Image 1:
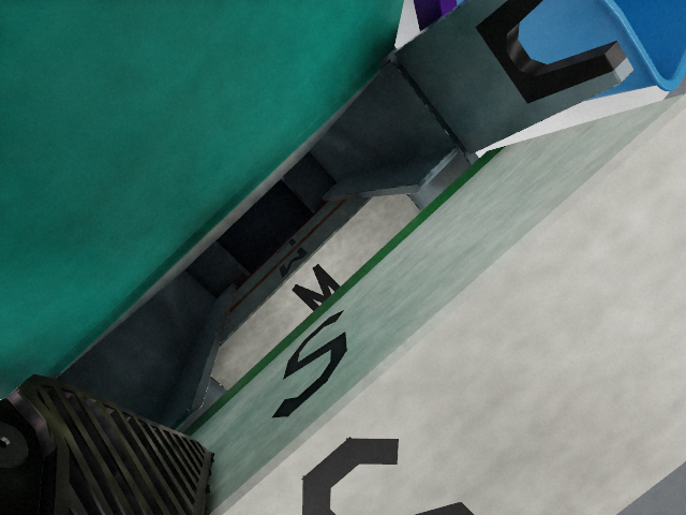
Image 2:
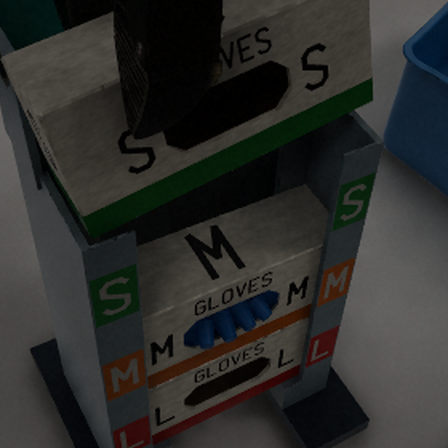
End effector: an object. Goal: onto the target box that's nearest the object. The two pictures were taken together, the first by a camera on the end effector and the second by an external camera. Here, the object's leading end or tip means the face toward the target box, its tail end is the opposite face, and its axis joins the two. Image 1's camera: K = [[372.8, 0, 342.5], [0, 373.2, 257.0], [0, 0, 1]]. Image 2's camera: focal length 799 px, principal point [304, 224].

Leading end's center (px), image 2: [218, 140]
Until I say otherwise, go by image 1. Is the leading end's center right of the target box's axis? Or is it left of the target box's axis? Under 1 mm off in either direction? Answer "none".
none
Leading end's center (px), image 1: [366, 351]
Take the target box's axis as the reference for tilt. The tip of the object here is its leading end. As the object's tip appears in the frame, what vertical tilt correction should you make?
Tip tilted down
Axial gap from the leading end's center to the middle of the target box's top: 77.2 mm
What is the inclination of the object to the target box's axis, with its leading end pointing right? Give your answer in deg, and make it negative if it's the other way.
11
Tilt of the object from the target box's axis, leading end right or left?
Right
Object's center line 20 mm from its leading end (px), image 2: [210, 105]
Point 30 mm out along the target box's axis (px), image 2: [215, 212]
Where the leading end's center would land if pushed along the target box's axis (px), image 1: [326, 296]
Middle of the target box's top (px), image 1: [326, 297]
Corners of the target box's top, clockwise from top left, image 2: [67, 270], [306, 181], [349, 234], [102, 337]
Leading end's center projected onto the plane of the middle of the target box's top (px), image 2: [215, 250]
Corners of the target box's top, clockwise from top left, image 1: [195, 367], [392, 174], [444, 235], [260, 420]
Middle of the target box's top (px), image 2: [214, 251]
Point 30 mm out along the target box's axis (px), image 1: [337, 313]
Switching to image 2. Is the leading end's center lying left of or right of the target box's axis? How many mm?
Right, 0.2 mm
